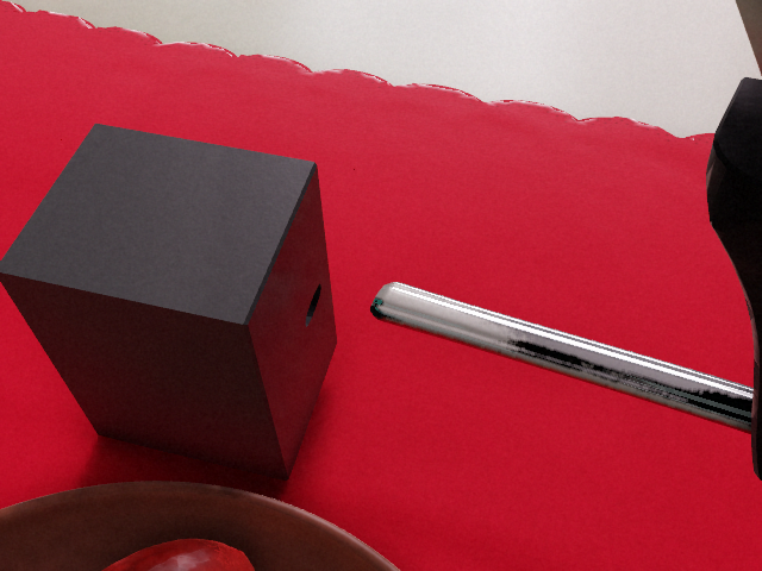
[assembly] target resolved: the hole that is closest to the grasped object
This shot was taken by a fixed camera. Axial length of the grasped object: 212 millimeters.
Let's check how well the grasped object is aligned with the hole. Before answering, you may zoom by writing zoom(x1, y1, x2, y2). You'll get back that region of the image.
zoom(220, 150, 540, 470)
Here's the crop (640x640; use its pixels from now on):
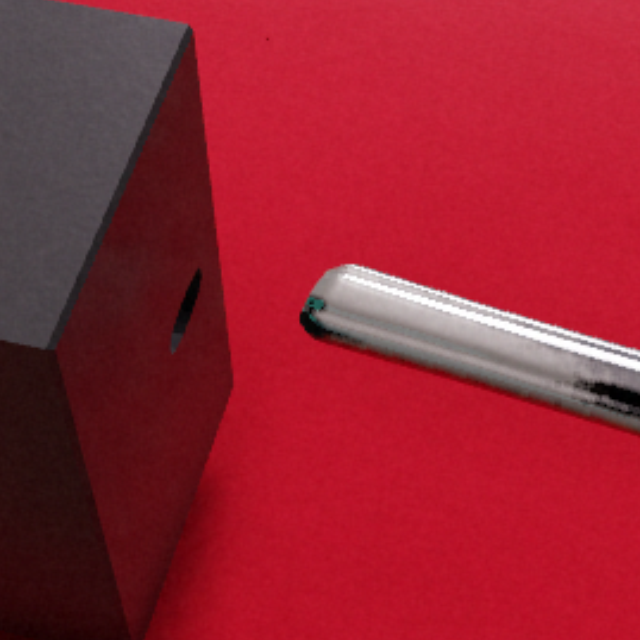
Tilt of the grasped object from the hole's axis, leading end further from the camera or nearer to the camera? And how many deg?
Further, 15 deg
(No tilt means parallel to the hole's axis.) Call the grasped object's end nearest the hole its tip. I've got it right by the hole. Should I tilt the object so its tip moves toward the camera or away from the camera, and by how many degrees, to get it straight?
Tip toward the camera, 15°
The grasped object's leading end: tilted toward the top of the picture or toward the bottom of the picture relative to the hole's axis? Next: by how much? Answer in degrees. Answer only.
Up, 6 deg
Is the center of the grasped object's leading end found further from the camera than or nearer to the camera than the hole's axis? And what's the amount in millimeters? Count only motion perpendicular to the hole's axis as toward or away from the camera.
Nearer, 4.2 mm
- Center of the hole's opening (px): (186, 310)
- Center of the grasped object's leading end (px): (316, 295)
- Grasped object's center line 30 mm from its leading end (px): (567, 374)
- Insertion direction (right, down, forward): [-0.97, -0.19, 0.17]
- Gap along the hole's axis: 15.2 mm
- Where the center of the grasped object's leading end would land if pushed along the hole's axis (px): (185, 269)
